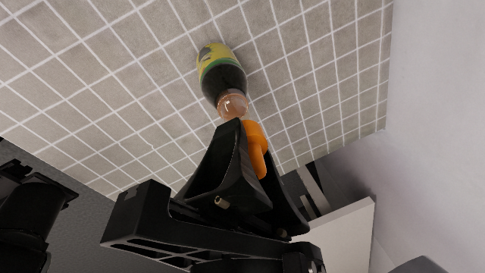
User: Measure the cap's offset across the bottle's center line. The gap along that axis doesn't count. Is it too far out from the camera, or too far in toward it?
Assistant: Too far in toward the camera, 1.9 mm.
